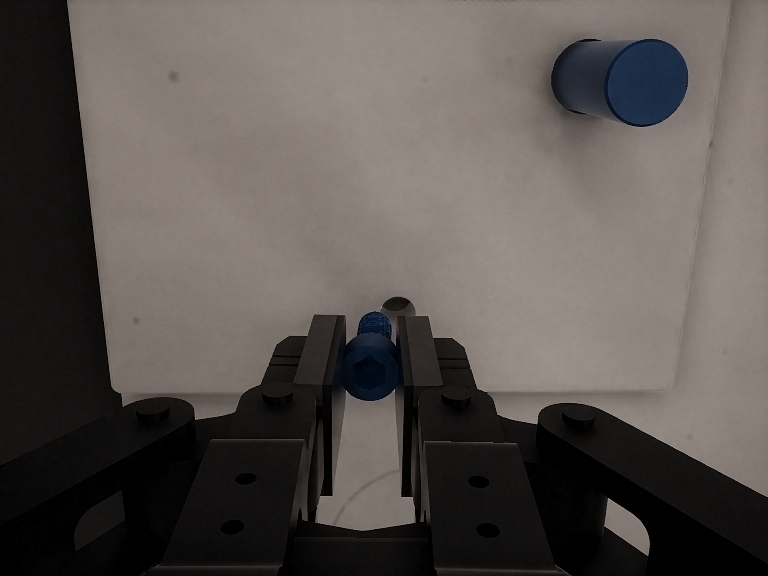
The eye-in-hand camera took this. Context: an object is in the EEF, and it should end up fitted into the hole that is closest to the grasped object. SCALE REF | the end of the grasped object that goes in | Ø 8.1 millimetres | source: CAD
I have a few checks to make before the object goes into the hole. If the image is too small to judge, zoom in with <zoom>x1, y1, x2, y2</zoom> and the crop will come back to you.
<zoom>320, 270, 440, 390</zoom>
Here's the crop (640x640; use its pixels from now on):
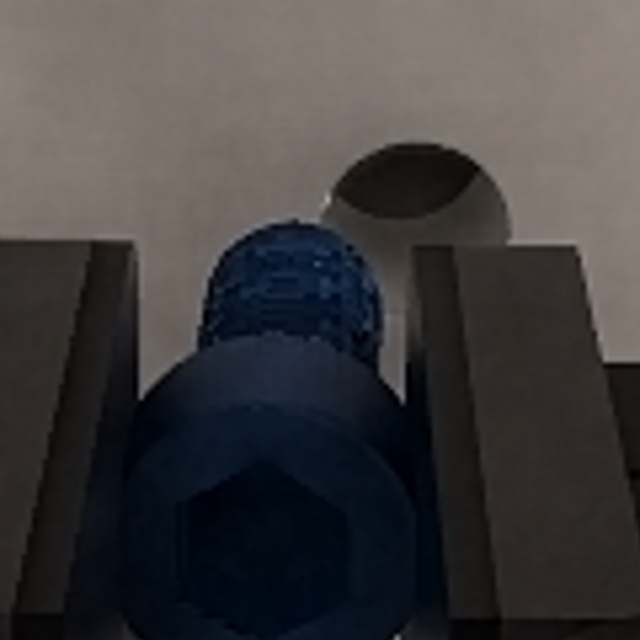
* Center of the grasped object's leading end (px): (294, 305)
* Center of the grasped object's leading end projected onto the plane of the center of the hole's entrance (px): (289, 232)

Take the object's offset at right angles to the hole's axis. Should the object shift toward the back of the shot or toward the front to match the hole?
Toward the back

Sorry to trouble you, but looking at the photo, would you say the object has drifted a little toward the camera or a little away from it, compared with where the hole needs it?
toward

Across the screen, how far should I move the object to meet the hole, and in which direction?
6 mm to the right
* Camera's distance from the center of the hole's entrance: 18.6 cm
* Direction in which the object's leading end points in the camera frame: [0.03, -0.29, 0.96]
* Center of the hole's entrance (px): (415, 233)
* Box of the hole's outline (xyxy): [324, 145, 506, 320]
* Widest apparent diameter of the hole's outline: 186 px
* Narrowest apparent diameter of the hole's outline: 174 px
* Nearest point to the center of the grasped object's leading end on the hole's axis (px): (426, 306)
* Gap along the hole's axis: 10 mm
